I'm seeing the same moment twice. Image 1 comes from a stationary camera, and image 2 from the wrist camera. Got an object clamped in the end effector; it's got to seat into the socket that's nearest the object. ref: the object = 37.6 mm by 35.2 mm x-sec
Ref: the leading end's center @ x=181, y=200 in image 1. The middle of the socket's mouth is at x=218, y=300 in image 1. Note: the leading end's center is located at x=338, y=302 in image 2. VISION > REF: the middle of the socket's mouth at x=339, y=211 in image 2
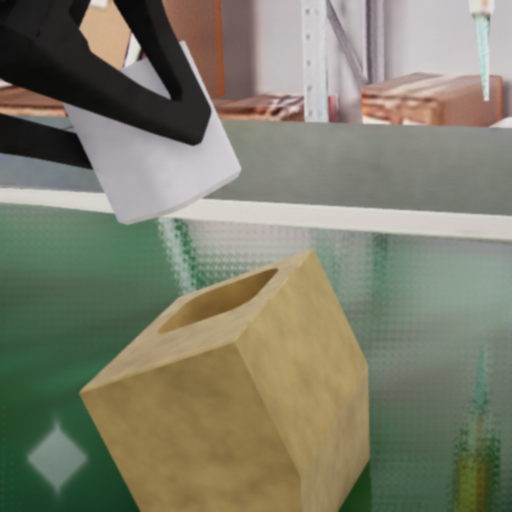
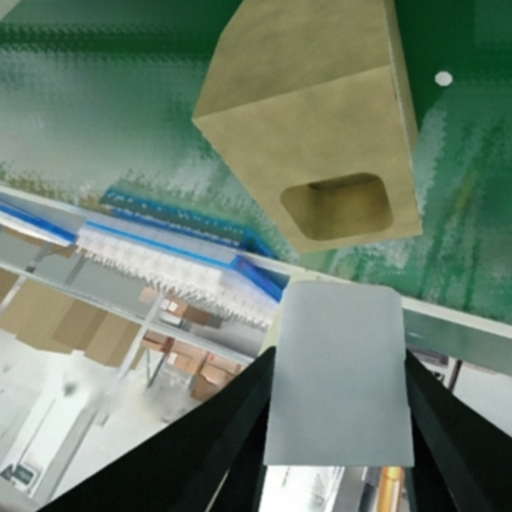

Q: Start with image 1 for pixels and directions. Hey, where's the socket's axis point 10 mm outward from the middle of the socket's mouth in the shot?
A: x=205, y=274

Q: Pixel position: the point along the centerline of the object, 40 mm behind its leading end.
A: x=131, y=89

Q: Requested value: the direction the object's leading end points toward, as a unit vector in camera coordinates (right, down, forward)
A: [0.40, 0.90, 0.19]

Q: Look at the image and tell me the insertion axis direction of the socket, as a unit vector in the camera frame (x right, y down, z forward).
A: [0.42, 0.89, 0.18]

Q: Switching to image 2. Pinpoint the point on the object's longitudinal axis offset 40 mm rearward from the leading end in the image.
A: x=335, y=434

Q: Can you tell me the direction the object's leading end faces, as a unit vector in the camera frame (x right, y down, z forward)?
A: [0.01, -0.85, 0.52]

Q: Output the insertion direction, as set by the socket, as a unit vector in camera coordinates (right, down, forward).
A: [-0.01, -0.85, 0.53]

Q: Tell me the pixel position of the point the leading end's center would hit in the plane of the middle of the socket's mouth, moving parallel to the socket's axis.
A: x=338, y=218

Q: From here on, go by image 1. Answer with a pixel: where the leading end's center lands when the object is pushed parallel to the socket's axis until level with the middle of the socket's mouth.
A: x=227, y=293

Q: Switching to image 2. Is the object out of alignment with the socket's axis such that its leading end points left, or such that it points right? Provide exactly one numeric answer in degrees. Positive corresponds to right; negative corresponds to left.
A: +1

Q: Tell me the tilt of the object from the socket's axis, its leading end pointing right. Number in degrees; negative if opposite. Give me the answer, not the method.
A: +1

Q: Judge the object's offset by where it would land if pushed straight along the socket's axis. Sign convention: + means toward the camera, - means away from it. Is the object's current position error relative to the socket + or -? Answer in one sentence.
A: The error is -.

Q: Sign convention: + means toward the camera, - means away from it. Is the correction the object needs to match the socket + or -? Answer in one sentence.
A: The correction is +.

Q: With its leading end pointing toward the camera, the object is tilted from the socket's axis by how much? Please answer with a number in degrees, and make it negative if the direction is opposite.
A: +1

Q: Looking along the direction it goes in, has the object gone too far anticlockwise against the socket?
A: No

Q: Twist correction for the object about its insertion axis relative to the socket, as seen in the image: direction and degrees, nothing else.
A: counterclockwise 25°

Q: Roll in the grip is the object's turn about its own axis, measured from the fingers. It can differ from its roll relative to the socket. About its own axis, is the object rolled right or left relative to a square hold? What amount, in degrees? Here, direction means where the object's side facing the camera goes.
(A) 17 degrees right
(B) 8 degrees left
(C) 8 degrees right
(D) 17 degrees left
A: C
